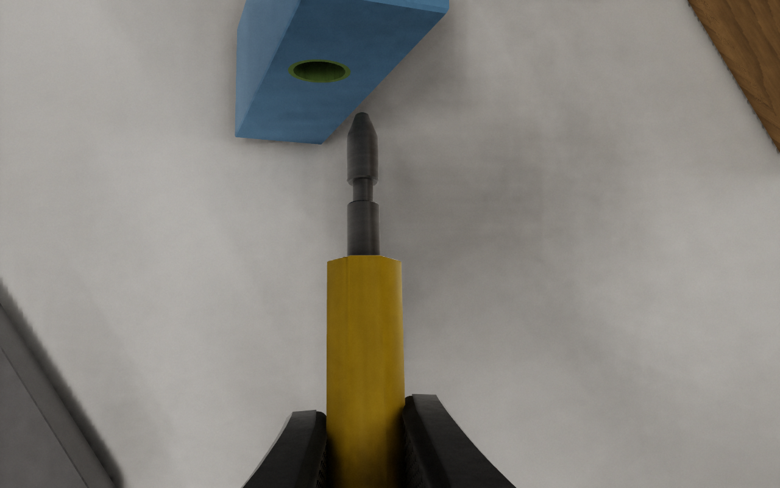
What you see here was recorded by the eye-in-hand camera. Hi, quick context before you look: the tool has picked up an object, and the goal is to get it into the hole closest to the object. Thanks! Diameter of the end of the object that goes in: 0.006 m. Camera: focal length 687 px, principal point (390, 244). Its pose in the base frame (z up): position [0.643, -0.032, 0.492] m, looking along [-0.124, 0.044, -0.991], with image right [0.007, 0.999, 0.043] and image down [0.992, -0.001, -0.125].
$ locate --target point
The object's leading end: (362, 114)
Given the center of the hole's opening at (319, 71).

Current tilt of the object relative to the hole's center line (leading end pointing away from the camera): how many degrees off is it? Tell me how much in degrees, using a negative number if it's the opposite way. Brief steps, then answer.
If it were straight, the object would be seen about 72° from end-on
It's seen about 63° from end-on
Its back end leans 72 - 63 = 9° nearer to the camera, so its leading end points further from the camera
Final answer: 9
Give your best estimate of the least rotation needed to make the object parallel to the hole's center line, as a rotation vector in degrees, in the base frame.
[0, 9, 0]
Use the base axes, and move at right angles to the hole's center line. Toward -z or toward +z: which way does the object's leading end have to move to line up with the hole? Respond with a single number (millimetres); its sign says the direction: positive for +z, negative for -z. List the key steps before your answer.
Move to the right ≈ -8.2 mm, along [0.00, 1.00, -0.03]
Move further from the camera ≈ 0.9 mm, along [0.00, -0.03, -1.00]
z: -8.2 × -0.03 + 0.9 × -1.0 = -0.7 mm
Final answer: -0.7
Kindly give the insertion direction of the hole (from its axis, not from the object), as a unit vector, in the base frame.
[-1.00, 0.00, 0.00]
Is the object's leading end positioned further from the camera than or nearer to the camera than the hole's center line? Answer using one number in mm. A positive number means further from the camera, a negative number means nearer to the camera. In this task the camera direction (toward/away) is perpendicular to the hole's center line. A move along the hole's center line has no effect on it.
-0.9
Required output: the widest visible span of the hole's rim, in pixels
52 px
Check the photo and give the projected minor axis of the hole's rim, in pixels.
19 px
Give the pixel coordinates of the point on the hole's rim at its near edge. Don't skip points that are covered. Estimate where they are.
(318, 61)
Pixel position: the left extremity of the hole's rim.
(293, 71)
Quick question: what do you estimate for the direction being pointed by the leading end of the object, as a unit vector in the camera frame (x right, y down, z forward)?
[-0.02, -0.96, 0.27]
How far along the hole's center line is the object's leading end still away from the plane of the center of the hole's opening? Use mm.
8.7 mm
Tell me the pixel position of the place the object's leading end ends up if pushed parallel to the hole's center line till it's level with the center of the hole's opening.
(362, 70)
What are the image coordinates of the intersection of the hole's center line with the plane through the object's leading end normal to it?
(319, 115)
